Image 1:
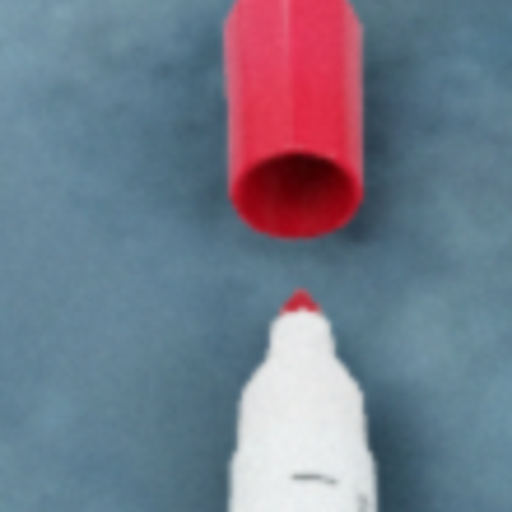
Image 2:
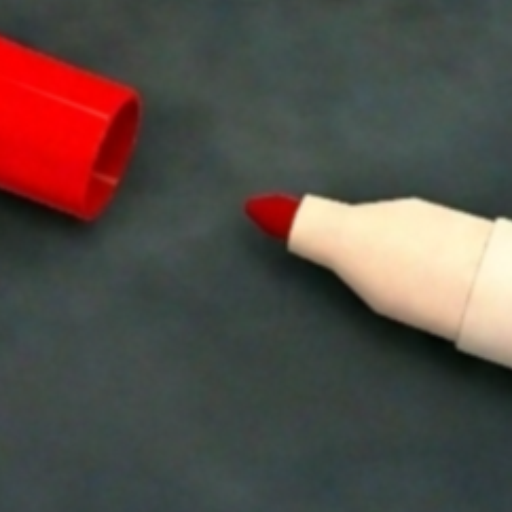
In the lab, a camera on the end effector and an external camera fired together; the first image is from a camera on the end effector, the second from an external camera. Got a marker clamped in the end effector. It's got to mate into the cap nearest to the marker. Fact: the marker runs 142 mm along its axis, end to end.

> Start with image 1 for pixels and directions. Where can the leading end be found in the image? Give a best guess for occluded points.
[300, 295]

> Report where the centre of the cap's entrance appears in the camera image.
[296, 195]

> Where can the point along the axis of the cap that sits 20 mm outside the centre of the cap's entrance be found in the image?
[300, 321]

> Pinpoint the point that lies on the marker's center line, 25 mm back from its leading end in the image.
[302, 459]

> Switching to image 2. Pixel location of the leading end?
[247, 205]

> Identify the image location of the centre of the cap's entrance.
[113, 156]

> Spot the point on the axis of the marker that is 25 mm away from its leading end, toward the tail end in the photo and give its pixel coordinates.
[467, 279]

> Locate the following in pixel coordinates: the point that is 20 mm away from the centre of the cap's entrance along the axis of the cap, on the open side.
[280, 219]

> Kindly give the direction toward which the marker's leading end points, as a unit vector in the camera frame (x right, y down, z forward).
[-0.93, -0.29, 0.23]

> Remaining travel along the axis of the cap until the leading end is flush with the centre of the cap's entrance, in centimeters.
1.61 cm

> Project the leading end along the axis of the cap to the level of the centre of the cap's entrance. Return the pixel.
[113, 155]

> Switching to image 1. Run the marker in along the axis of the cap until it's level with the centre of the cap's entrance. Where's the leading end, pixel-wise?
[297, 195]

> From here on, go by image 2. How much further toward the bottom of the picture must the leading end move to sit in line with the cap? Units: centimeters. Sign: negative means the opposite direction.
0.01

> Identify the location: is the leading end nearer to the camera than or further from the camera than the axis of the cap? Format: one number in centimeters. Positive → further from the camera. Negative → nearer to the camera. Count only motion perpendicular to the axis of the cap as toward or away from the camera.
0.01

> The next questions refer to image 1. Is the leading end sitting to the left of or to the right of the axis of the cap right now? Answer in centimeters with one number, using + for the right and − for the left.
0.01
